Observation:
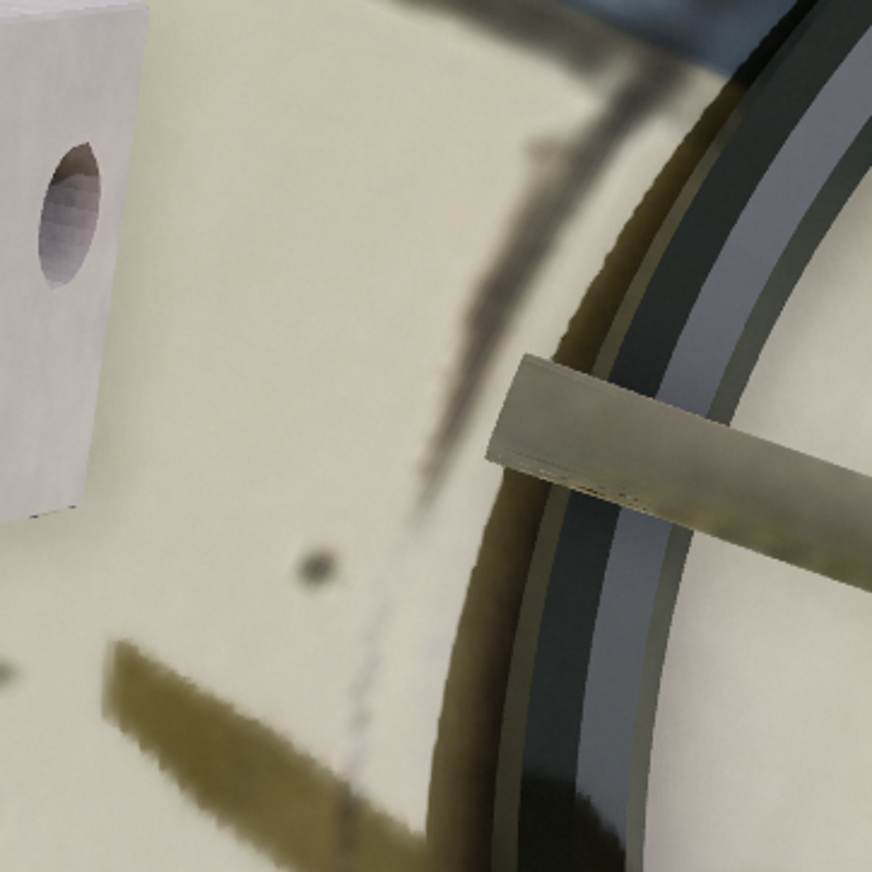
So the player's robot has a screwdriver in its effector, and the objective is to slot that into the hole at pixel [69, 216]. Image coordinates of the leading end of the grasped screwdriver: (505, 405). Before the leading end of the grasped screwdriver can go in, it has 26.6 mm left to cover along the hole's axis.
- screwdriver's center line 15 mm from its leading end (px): (735, 486)
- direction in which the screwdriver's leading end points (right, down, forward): [-0.87, -0.30, 0.39]
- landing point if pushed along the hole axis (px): (82, 320)

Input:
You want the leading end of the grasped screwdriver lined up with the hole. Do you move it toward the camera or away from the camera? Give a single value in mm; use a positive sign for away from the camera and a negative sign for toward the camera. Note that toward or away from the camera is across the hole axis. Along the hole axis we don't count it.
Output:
-5.0

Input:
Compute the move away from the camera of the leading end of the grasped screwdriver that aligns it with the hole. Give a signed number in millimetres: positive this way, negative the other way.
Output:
-5.0

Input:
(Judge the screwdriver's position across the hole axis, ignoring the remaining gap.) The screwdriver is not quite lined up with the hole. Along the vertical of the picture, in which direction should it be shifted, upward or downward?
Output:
Upward

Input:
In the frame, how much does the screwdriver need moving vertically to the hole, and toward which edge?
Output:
5.8 mm, toward the top edge

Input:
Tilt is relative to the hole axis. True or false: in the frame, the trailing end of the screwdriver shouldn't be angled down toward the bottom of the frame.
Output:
True

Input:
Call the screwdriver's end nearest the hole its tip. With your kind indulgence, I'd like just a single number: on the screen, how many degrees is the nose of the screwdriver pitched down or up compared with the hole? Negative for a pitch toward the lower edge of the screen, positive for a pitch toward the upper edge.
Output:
+7°

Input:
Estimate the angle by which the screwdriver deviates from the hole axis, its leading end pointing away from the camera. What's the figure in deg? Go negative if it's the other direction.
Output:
4

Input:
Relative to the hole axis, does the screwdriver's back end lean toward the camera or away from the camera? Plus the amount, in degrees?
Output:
toward, 4°
